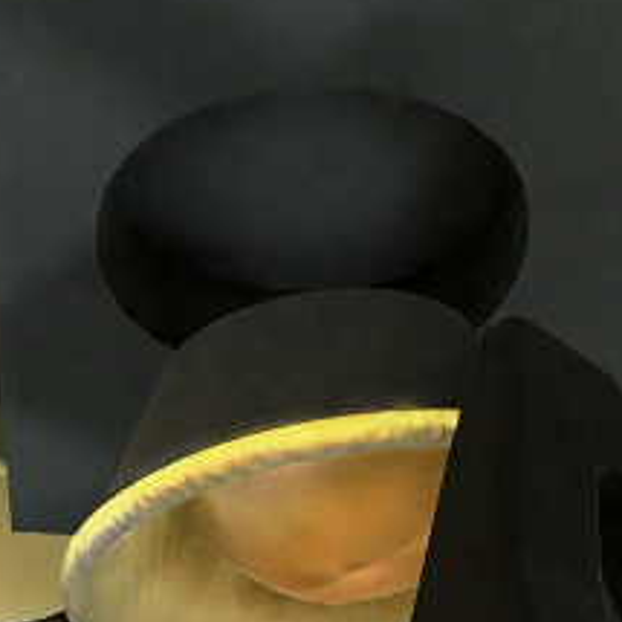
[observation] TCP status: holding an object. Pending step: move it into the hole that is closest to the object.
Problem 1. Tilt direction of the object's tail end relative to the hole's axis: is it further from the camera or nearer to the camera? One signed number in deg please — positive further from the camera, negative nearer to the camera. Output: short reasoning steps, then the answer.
If it were straight, the object would be seen about 53° from end-on
It's seen about 59° from end-on
Its tail end leans 59 - 53 = 6° further from the camera, so its leading end points nearer to the camera
Answer: 6
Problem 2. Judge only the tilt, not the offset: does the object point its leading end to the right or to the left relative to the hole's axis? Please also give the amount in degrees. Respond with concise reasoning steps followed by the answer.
Leading end at (319, 374)
20 mm back along its center line: (349, 558)
If it were straight, that would be at (323, 549)
The difference has a component of 26.0 px to the right
At about 10.88 px/mm, that's 26.0 / 10.88 = 2.4 mm
Its tail end leans asin(2.4 / 20) = 7° that way, so its leading end points to the left
Answer: left, 7 deg
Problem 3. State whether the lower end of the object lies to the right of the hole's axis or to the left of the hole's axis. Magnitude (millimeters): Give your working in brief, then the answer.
Leading end at (319, 374), hole at (315, 249)
Gap along the axis ≈ 17.0 mm
Pushed straight in, it lands at (317, 245)
Its miss has a component of 2.0 px to the right
Scale that way ≈ 9.51 px/mm
Offset = 2.0 / 9.51 = 0.2 mm
Answer: right, 0.2 mm
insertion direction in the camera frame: [0.00, -0.81, 0.59]
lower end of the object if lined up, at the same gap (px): (317, 378)
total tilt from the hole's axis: 9 deg
